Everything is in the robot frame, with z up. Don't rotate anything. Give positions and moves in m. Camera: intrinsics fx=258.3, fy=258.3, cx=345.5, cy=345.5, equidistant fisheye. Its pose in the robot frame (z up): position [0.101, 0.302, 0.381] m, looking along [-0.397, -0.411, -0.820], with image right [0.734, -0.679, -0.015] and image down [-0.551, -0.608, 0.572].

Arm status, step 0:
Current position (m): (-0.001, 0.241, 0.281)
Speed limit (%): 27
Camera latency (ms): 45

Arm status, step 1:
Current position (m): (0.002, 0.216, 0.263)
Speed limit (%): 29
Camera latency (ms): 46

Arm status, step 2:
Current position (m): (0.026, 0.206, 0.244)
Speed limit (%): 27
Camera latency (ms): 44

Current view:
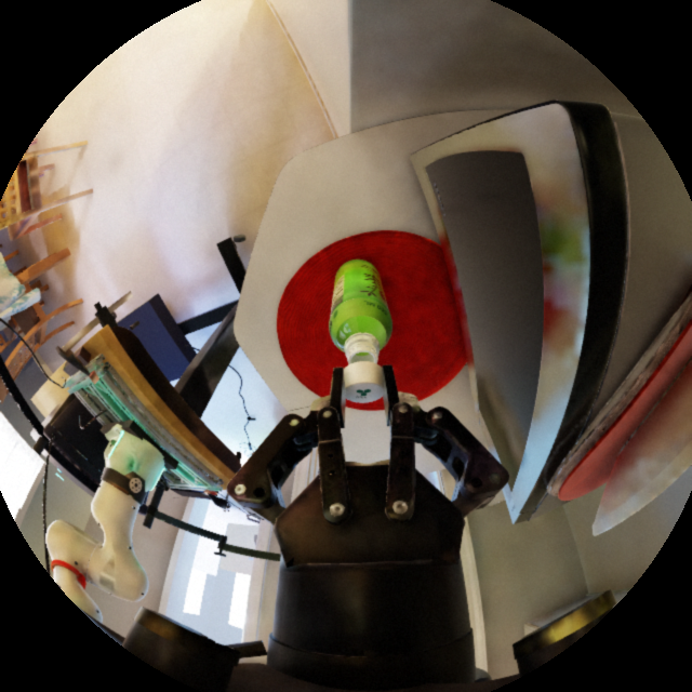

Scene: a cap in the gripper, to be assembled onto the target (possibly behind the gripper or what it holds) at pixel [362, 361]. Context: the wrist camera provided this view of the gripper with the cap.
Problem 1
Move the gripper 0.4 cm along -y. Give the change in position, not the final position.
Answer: (0.000, -0.004, 0.000)

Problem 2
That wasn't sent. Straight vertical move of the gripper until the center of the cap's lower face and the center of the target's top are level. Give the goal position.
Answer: (0.026, 0.206, 0.213)
